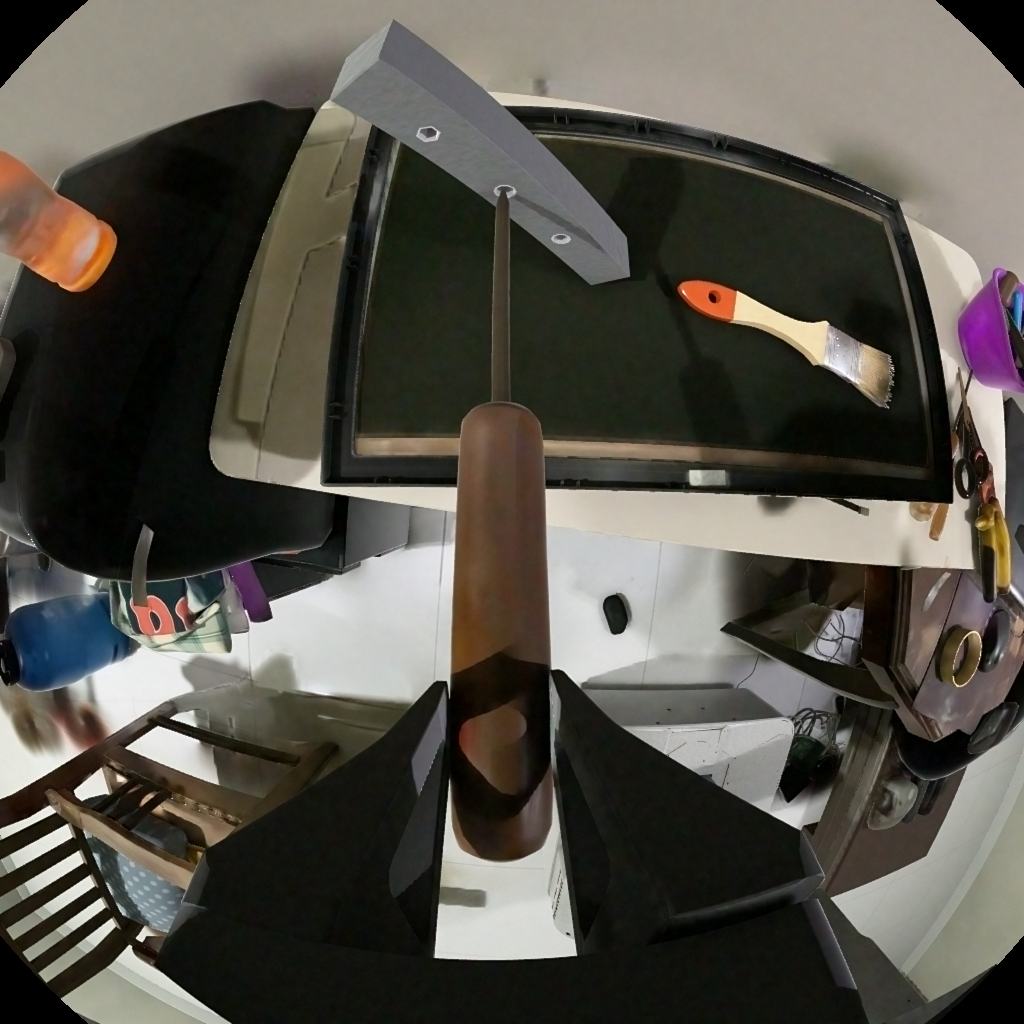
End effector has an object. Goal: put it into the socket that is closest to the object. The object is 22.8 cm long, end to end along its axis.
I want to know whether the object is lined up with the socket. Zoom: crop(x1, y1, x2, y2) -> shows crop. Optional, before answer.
crop(450, 150, 550, 250)
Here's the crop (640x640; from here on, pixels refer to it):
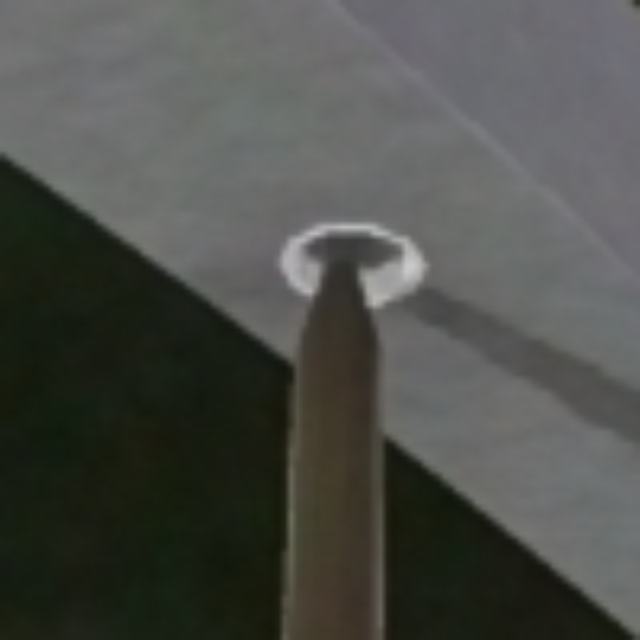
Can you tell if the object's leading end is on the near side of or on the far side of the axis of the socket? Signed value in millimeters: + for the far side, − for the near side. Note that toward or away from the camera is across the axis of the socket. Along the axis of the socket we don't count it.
-1.5
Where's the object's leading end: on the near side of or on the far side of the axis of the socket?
near side
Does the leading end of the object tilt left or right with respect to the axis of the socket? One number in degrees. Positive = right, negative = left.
-1
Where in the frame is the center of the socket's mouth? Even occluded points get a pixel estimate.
[352, 265]
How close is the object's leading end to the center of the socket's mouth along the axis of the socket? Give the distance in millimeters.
2.0 mm
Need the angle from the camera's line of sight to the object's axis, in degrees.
35 deg
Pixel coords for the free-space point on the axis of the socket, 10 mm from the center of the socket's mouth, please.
[348, 378]
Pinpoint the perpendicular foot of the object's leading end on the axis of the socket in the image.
[351, 287]
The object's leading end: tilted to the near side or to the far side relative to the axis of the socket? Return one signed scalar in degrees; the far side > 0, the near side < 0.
15
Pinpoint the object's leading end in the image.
[340, 273]
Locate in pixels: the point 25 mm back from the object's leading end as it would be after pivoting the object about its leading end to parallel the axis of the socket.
[328, 572]
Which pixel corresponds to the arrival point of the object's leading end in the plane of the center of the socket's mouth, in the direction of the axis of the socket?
[341, 251]
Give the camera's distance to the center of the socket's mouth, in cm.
20.6 cm
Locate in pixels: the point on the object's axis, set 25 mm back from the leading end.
[336, 502]
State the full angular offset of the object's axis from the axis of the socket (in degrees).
15 deg
